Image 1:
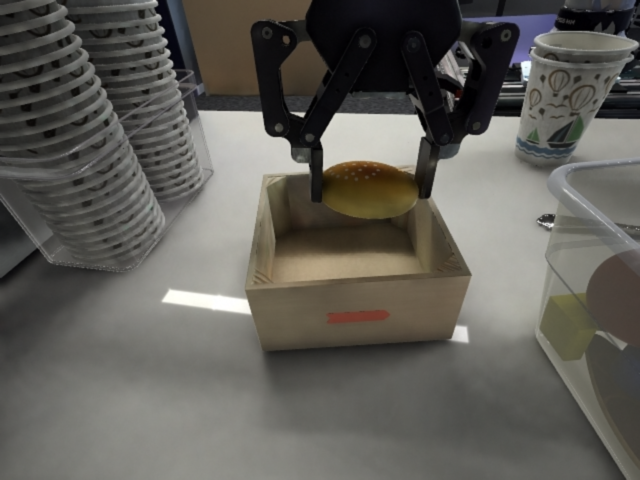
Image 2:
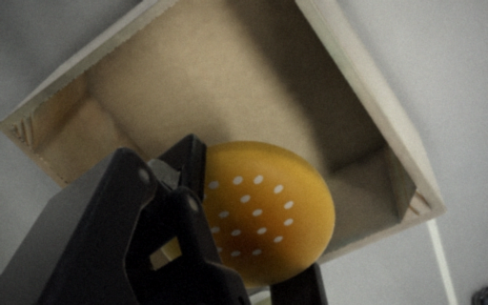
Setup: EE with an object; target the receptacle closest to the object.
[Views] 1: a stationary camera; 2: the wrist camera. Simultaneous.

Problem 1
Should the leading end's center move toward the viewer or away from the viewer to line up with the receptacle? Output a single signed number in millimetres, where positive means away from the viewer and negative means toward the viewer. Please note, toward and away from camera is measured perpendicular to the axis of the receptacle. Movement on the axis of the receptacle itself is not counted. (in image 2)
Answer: -7.3
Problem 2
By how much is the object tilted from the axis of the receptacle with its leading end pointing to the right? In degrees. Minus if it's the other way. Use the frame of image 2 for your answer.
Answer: -7.0
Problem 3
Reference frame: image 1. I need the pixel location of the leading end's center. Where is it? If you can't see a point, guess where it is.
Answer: [366, 194]
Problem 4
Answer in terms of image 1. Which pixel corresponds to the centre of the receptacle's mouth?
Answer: [346, 215]
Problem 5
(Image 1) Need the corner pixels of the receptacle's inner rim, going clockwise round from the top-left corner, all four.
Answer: [267, 176], [411, 166], [462, 271], [251, 284]
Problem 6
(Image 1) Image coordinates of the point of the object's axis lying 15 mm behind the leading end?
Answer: [368, 174]
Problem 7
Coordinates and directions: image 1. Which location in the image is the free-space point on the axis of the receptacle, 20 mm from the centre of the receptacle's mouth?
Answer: [346, 191]
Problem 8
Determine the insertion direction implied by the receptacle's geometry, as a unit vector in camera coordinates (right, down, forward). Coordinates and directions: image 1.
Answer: [0.05, 0.76, 0.65]
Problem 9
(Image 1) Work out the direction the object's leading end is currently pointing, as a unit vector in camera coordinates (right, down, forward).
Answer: [-0.03, 0.82, 0.58]
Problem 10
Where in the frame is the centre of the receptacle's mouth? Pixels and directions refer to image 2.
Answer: [219, 168]
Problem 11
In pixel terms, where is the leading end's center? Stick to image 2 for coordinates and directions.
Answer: [243, 211]
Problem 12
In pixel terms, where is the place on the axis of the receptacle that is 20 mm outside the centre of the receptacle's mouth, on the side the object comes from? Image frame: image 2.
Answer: [210, 199]
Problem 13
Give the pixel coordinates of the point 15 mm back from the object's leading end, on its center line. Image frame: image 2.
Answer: [243, 238]
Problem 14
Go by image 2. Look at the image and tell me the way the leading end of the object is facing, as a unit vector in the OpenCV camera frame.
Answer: [0.00, -0.56, 0.83]
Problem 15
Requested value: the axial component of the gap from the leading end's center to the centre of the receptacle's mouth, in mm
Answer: 14.0 mm
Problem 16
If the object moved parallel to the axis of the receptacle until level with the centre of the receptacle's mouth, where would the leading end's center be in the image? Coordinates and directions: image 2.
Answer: [247, 190]
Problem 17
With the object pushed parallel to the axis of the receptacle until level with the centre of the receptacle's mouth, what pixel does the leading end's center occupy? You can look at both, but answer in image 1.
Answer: [366, 210]
